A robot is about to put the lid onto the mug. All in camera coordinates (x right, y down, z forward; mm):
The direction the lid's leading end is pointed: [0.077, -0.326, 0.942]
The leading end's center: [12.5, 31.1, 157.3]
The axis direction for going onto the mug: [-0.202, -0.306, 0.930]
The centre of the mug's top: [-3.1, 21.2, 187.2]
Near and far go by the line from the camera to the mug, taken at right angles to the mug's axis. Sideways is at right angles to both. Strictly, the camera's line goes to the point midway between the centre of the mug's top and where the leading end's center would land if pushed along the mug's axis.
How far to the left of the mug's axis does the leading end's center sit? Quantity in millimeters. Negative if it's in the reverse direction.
-8
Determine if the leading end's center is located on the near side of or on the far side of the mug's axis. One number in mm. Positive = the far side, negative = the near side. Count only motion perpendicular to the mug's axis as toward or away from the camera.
+4
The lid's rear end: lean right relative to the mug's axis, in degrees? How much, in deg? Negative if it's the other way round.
-15
